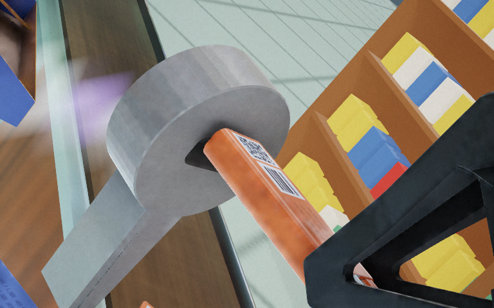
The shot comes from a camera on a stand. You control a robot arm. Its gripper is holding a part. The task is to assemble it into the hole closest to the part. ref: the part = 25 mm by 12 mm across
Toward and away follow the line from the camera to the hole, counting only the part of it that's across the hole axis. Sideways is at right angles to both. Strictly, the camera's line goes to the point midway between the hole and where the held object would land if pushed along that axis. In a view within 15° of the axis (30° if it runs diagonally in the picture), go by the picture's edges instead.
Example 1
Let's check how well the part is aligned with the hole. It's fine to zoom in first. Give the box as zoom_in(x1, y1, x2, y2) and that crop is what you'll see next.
zoom_in(120, 20, 390, 290)
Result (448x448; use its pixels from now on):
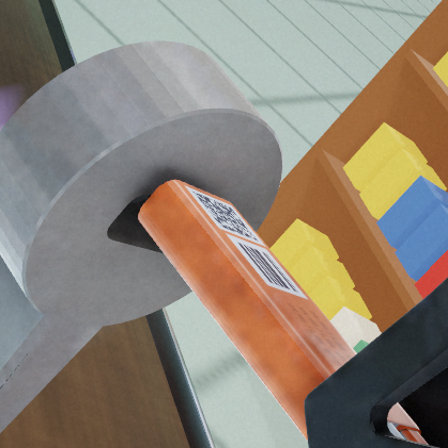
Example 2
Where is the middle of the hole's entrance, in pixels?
(158, 225)
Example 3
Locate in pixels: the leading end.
(185, 210)
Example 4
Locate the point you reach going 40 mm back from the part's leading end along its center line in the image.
(291, 342)
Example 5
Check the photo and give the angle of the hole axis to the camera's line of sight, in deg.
57 deg
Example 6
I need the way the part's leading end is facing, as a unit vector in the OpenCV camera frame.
[-0.52, -0.64, 0.57]
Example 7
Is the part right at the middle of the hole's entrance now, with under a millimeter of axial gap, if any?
no
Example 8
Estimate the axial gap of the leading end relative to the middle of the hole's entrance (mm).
5 mm
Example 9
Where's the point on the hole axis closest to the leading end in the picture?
(171, 242)
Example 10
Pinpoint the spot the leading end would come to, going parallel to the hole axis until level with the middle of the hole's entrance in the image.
(172, 193)
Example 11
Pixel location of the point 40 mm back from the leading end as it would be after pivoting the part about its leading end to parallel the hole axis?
(288, 349)
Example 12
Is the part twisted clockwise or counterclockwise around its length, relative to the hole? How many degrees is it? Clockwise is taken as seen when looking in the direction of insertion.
clockwise, 3 deg
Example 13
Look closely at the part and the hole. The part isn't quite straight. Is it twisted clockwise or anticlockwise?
clockwise
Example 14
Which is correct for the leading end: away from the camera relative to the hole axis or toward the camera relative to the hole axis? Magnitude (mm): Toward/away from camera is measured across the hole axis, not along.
toward, 7 mm
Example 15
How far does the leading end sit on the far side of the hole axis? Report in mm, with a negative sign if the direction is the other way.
-7
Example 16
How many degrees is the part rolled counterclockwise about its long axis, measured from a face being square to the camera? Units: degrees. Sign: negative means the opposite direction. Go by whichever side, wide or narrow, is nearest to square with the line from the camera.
18
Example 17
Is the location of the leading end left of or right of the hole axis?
right
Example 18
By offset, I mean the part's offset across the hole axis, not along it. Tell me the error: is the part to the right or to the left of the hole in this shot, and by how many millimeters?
To the right, 6 millimeters
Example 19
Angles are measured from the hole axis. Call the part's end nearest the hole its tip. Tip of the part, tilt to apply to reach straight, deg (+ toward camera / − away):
2°
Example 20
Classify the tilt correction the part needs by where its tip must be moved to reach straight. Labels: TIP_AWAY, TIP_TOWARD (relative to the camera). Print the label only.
TIP_TOWARD
